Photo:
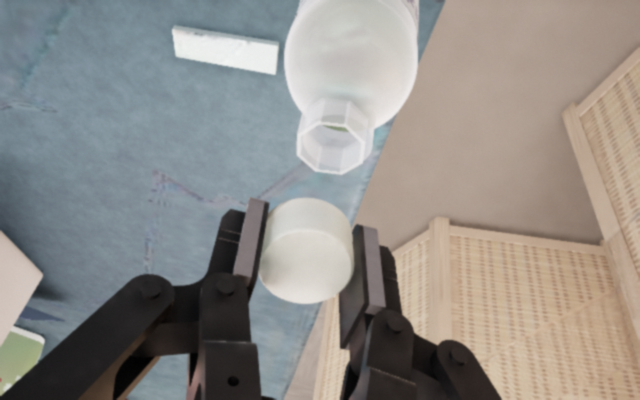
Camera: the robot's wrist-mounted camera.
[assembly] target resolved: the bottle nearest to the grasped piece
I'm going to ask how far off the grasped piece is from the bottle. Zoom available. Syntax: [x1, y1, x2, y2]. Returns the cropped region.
[110, 80, 390, 360]
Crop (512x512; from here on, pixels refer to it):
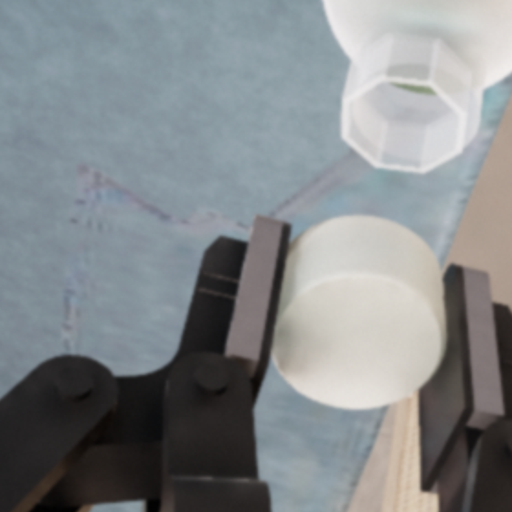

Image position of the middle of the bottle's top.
[403, 126]

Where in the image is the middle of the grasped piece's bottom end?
[357, 288]

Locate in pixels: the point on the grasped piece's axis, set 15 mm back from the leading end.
[357, 338]

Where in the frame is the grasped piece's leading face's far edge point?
[348, 354]

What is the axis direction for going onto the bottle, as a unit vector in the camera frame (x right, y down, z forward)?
[0.13, -0.73, 0.67]

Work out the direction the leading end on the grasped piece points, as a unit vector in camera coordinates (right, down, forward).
[-0.02, -0.52, 0.85]

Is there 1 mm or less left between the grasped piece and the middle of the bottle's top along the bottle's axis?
No

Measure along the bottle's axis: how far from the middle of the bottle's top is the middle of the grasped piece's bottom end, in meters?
0.0313 m

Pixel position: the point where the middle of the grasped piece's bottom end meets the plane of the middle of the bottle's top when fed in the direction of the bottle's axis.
[379, 170]

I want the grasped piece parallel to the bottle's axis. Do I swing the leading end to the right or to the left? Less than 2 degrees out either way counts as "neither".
Right

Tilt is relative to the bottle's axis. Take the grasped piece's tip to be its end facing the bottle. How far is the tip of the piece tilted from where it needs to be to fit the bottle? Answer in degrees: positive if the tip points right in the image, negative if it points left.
-6°

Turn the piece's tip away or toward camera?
toward

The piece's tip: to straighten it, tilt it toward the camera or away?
Toward, by 17°.

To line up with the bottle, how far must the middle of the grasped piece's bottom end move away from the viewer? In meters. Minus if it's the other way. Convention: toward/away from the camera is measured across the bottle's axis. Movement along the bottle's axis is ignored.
-0.0133

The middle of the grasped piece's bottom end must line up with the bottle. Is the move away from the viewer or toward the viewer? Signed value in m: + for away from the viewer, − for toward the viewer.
-0.0133
